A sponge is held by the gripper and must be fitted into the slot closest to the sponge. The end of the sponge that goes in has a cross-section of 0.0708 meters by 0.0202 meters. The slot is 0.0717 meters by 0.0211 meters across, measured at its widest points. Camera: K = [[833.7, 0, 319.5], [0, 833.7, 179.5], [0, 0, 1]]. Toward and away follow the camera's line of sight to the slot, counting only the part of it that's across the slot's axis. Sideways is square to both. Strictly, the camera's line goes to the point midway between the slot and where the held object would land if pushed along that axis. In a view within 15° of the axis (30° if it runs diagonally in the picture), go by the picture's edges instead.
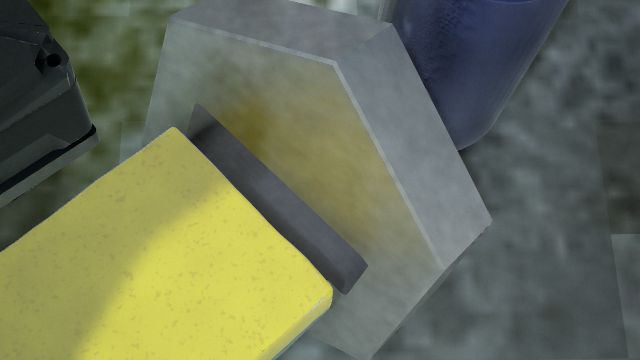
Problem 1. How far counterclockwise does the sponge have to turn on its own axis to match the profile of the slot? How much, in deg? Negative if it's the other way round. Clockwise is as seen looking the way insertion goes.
-4
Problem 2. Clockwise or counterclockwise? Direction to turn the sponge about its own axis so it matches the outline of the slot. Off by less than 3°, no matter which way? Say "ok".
clockwise
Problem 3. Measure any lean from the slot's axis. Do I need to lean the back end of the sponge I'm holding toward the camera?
Yes.
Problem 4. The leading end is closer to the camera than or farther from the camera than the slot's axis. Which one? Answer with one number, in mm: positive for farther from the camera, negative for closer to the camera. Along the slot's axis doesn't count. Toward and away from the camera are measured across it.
2
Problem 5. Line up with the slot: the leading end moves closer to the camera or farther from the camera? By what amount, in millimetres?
2 mm closer
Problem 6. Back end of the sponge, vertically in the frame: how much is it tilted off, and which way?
2°, down
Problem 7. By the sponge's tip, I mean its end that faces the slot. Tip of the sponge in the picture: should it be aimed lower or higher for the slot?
lower
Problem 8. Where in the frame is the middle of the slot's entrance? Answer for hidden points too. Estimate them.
(270, 199)
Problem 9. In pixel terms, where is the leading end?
(253, 214)
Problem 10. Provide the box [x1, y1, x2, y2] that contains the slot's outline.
[183, 100, 370, 297]
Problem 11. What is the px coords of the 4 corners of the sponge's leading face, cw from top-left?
(174, 121), (337, 285), (333, 308), (181, 153)
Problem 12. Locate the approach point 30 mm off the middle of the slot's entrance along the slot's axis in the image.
(199, 253)
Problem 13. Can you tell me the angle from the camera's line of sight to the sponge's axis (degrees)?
75
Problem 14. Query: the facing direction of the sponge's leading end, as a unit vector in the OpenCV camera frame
[0.72, -0.60, 0.34]
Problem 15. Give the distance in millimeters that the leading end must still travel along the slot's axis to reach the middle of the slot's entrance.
7 mm
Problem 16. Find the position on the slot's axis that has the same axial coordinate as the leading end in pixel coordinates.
(254, 211)
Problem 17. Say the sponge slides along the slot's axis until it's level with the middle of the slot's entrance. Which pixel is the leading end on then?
(269, 202)
